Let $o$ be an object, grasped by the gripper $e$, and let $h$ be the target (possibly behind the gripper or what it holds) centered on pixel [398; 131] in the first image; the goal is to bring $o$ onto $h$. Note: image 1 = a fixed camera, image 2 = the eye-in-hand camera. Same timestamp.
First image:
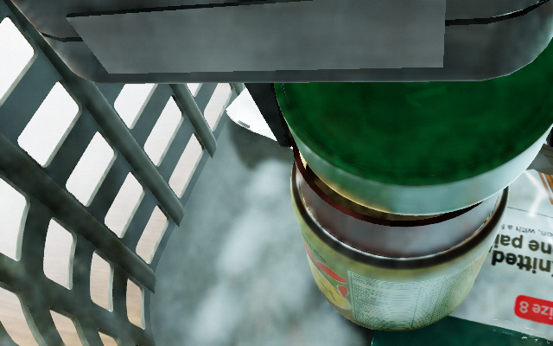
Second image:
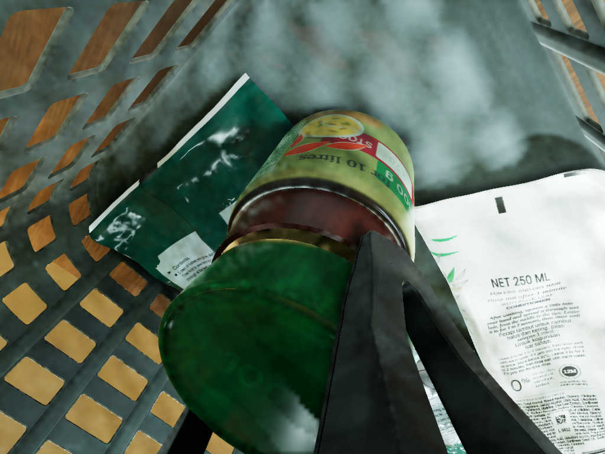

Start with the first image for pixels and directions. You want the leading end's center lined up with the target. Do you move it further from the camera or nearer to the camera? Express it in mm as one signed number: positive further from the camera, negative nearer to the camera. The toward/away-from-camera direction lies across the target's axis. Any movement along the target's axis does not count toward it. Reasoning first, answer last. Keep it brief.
The first image: leading end at (413, 96), target at (398, 131)
The second image: leading end at (298, 337), target at (300, 301)
Let g be the gap along the axis, d the offset away from the first image's camera, and s the offset to the right in the first image
s ≈ 3.0 mm
In the first image it looks 9.3 mm out along the axis: 0.62 g + 0.78 d - 0.01 s = 9.3
In the second image it looks 2.7 mm across the axis (right is positive): 0.87 d - 0.49 s = 2.7
Solving: g = 9.0 mm, d = 4.8 mm
Answer: -4.8
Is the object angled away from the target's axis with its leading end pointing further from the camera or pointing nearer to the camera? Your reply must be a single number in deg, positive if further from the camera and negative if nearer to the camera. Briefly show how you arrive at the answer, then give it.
Leading end at (413, 96)
10 mm back along its center line: (413, 74)
If it were straight, that would be at (415, 69)
The difference has a component of 5.3 px nearer to the camera
At about 2.94 px/mm, that's 5.3 / 2.94 = 1.8 mm
Its tail end leans asin(1.8 / 10) = 10° that way, so its leading end points further from the camera
Answer: 10
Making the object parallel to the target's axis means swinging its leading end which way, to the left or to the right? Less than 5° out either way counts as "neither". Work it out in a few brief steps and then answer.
Leading end at (413, 96)
10 mm back along its center line: (413, 74)
If it were straight, that would be at (415, 69)
The difference has a component of 1.8 px to the left
At about 4.18 px/mm, that's 1.8 / 4.18 = 0.4 mm
Its tail end leans asin(0.4 / 10) = 2° that way, so its leading end points to the right
Answer: neither
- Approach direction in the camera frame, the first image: [0.15, 0.56, 0.82]
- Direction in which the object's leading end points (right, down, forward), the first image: [0.23, 0.40, 0.89]
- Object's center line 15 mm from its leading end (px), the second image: (277, 377)
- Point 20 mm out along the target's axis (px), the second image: (281, 358)
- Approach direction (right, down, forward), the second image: [0.24, -0.59, 0.77]
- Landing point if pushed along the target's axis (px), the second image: (305, 313)
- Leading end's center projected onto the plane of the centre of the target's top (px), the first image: (410, 118)
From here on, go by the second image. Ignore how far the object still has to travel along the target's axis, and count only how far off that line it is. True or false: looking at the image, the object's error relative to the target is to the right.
True
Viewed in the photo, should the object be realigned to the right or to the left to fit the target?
Left
